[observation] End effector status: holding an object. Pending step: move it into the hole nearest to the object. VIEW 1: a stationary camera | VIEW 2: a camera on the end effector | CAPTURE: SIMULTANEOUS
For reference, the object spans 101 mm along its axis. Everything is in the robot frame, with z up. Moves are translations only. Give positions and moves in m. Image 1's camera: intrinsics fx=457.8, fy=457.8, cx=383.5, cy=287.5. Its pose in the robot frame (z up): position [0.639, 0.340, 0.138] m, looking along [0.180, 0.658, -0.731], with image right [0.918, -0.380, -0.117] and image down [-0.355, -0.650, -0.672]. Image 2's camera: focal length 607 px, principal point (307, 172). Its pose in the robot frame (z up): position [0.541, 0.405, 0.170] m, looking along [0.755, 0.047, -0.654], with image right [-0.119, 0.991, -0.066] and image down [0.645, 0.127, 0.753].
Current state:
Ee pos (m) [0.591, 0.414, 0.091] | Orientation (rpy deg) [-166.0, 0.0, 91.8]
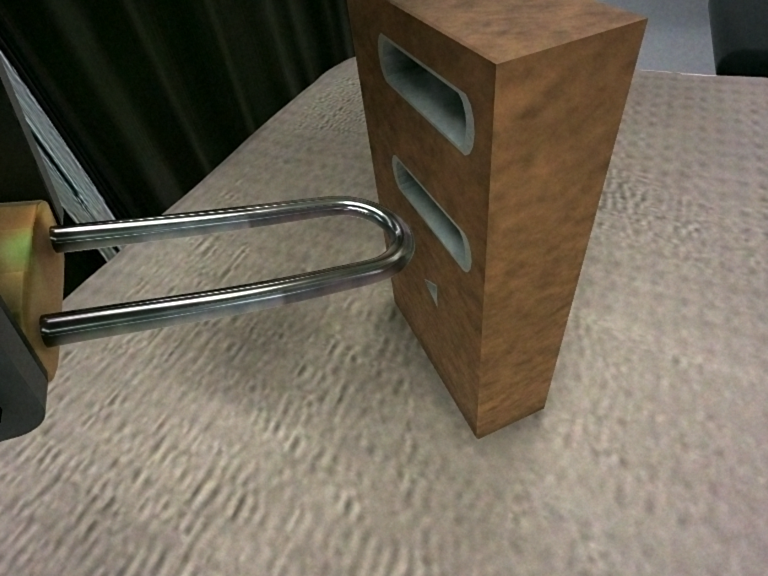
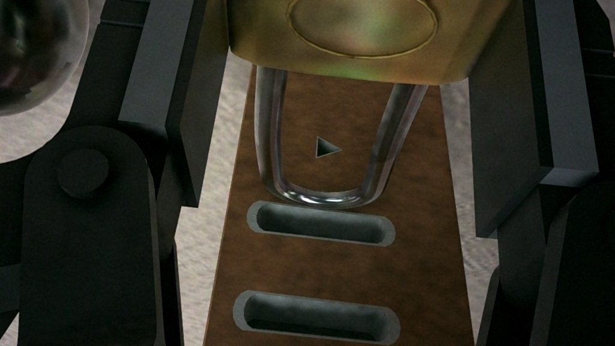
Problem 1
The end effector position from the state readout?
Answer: [0.591, 0.414, 0.091]

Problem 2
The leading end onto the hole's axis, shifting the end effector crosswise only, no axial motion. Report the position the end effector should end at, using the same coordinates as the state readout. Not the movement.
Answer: [0.591, 0.416, 0.093]

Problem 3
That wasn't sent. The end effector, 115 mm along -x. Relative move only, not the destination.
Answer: [-0.115, 0.000, 0.000]
